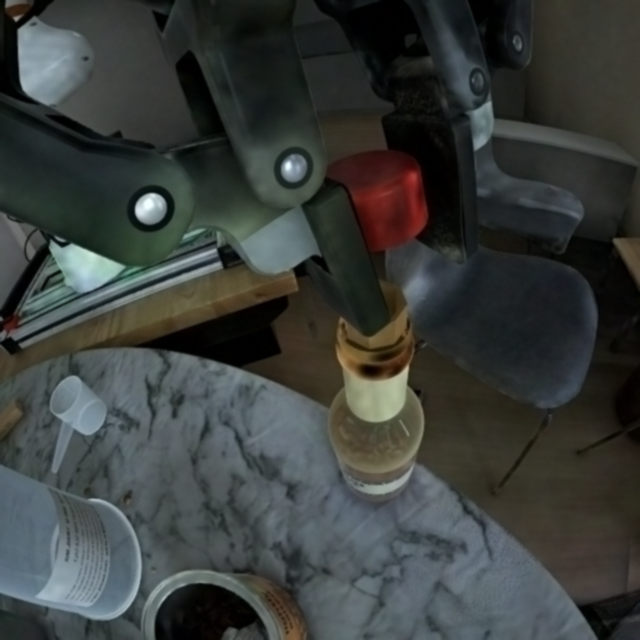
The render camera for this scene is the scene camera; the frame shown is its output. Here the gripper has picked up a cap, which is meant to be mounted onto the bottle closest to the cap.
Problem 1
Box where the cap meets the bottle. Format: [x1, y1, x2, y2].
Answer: [240, 130, 510, 400]
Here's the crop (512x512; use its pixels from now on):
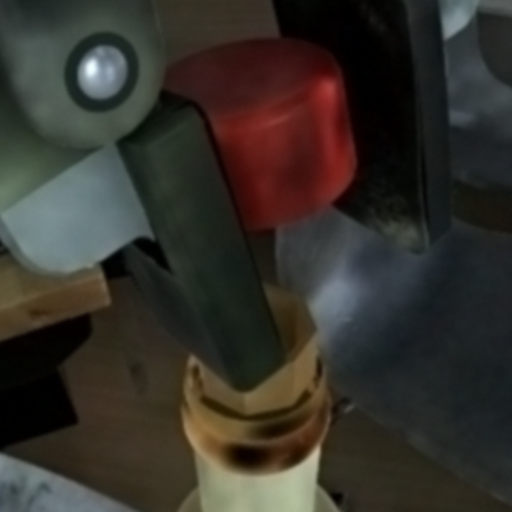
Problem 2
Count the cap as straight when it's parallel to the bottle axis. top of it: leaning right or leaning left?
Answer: left
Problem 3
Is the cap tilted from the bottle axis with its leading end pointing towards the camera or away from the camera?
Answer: Away
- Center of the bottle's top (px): x=253, y=324
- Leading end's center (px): x=259, y=171
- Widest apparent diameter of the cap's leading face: 193 px
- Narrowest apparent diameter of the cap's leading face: 103 px
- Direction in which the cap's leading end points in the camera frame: [0.32, 0.64, 0.71]
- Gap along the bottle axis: 26.6 mm
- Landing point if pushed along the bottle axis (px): x=267, y=322
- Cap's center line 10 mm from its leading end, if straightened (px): x=253, y=100
